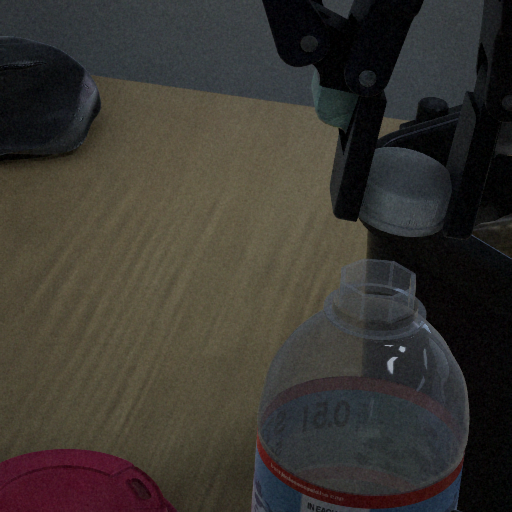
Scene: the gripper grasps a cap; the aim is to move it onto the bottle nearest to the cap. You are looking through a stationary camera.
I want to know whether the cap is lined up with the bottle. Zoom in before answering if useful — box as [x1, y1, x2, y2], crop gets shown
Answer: [272, 120, 512, 360]
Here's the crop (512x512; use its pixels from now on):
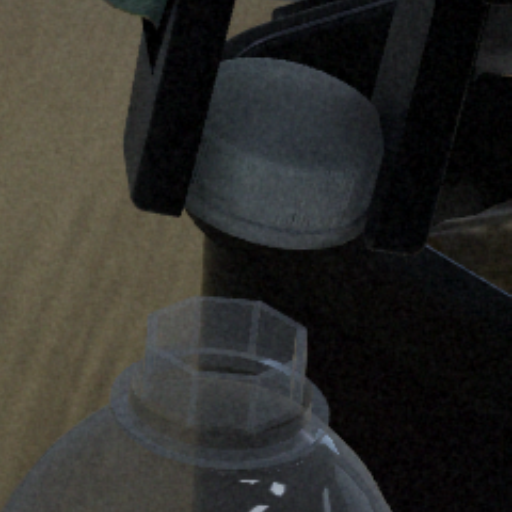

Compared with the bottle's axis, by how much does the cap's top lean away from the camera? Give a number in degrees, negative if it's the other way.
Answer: -4

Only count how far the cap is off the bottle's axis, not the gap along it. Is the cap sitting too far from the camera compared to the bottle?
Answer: No

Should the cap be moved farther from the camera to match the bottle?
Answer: Yes
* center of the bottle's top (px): (226, 337)
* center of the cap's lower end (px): (266, 187)
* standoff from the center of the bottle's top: 26.2 mm
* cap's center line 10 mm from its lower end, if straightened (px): (274, 121)
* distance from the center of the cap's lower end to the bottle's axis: 5.5 mm
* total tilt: 9°
